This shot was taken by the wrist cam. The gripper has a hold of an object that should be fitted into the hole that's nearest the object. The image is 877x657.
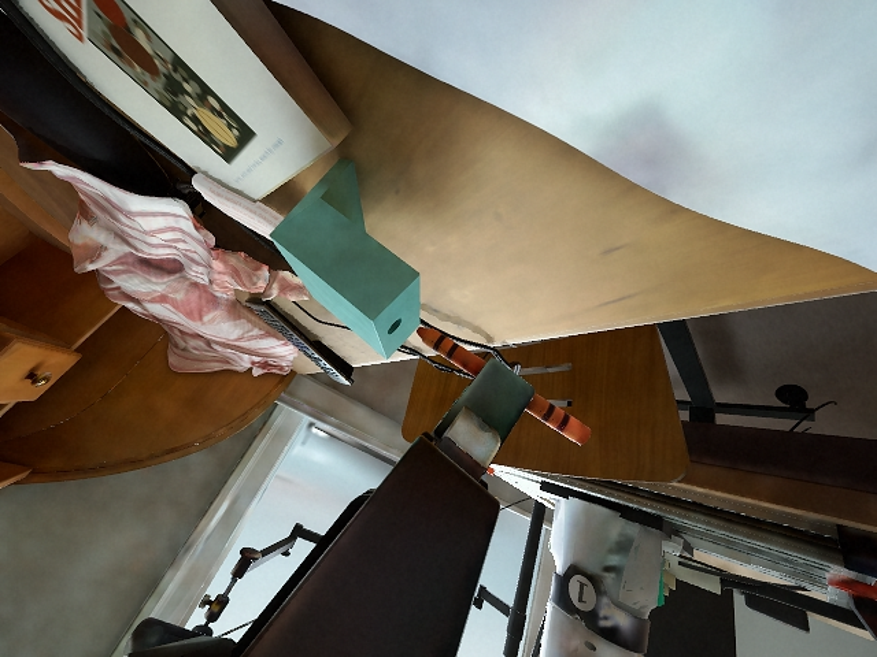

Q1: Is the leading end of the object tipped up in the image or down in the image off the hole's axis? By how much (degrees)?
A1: 6° down
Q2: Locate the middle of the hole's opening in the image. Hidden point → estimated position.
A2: (394, 326)
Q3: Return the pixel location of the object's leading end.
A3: (417, 329)
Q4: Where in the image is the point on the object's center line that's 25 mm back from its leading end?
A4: (466, 360)
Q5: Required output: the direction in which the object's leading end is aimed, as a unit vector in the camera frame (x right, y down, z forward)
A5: [-0.83, -0.53, 0.16]
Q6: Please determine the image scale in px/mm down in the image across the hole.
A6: 2.3
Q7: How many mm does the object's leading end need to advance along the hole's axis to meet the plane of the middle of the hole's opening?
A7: 8.9 mm
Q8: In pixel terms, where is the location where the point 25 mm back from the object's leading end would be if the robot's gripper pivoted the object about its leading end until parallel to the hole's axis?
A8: (462, 365)
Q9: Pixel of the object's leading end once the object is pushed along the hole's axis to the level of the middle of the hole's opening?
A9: (402, 316)
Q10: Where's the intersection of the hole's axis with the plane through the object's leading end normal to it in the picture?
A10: (410, 338)
